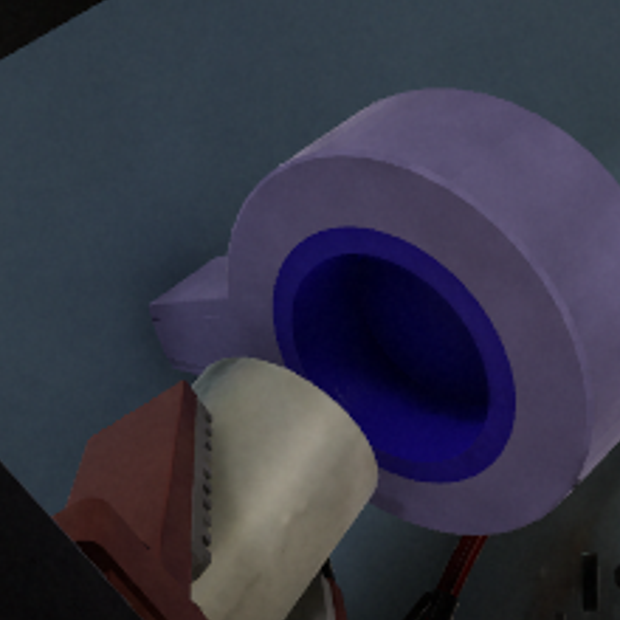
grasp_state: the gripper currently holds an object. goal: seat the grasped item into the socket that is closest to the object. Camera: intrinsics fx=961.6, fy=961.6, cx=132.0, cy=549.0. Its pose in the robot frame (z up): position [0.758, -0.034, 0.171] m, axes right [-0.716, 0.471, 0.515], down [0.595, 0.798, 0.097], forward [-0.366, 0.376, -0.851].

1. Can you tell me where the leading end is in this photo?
(286, 433)
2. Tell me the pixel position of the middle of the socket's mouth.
(383, 363)
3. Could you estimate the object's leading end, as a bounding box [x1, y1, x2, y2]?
[201, 355, 379, 504]
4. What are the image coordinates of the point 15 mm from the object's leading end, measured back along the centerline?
(239, 496)
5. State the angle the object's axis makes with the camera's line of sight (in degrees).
61
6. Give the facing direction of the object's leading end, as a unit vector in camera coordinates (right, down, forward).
[0.59, -0.74, 0.32]
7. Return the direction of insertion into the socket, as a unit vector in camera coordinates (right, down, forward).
[0.72, -0.60, 0.37]
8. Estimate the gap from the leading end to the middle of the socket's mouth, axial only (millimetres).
9.1
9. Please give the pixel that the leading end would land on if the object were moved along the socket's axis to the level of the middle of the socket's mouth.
(320, 405)
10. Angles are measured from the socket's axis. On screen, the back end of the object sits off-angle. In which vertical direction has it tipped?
Down
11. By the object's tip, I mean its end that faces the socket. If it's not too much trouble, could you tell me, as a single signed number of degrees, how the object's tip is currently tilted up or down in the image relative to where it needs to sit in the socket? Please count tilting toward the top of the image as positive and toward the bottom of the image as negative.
+11°
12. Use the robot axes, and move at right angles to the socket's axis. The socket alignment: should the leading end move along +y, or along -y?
-y
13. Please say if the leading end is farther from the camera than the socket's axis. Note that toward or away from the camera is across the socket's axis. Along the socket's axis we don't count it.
Yes
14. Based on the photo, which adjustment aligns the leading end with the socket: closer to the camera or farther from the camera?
Closer
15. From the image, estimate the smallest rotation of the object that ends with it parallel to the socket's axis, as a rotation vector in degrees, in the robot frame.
[0, 2, -11]
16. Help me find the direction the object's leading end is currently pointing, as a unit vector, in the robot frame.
[-0.98, -0.20, -0.04]
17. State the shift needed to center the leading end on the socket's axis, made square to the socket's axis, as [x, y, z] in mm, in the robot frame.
[0.0, -7.1, 18.7]
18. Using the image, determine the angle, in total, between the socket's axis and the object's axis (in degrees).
12
